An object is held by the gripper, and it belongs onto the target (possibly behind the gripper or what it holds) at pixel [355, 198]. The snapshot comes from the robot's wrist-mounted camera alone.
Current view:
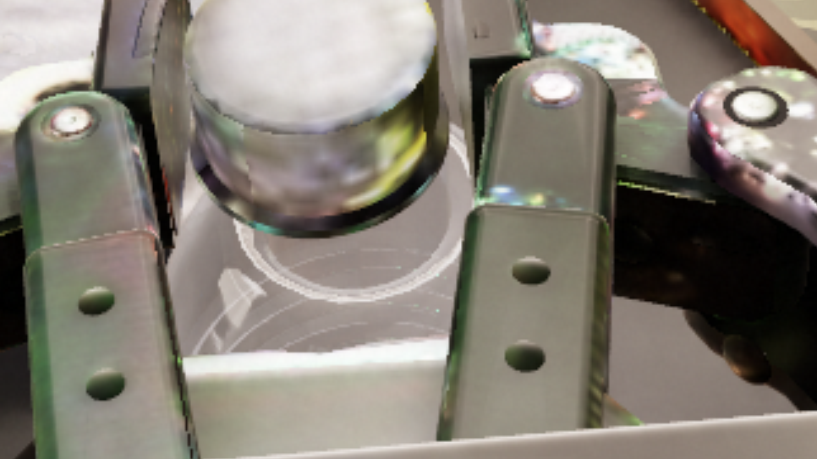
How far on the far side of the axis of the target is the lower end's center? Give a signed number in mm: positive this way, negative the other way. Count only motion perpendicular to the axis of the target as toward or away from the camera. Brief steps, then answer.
Lower end at (319, 136), target at (355, 198)
Gap along the axis ≈ 19.9 mm
Pushed straight on, it lands at (331, 236)
Its miss has a component of 35.5 px towards the camera
Scale that way ≈ 5.97 px/mm
Offset = 35.5 / 5.97 = 5.9 mm
=> -5.9

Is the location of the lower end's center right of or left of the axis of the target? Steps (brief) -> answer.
Lower end at (319, 136), target at (355, 198)
Gap along the axis ≈ 19.9 mm
Pushed straight on, it lands at (331, 236)
Its miss has a component of 27.9 px left
Scale that way ≈ 7.54 px/mm
Offset = 27.9 / 7.54 = 3.7 mm
=> Left

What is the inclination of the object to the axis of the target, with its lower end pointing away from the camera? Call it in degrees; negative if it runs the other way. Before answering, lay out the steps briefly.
If it were straight, the object would be seen about 41° from end-on
It's seen about 41° from end-on
Its back end leans 41 - 41 = 0°
=> 0

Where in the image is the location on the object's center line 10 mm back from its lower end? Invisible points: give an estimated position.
(313, 81)

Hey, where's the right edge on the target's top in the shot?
(492, 183)

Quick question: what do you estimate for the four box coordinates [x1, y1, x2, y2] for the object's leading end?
[191, 41, 450, 242]

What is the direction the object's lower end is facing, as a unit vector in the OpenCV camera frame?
[0.07, 0.73, 0.68]

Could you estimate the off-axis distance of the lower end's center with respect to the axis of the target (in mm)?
7.0
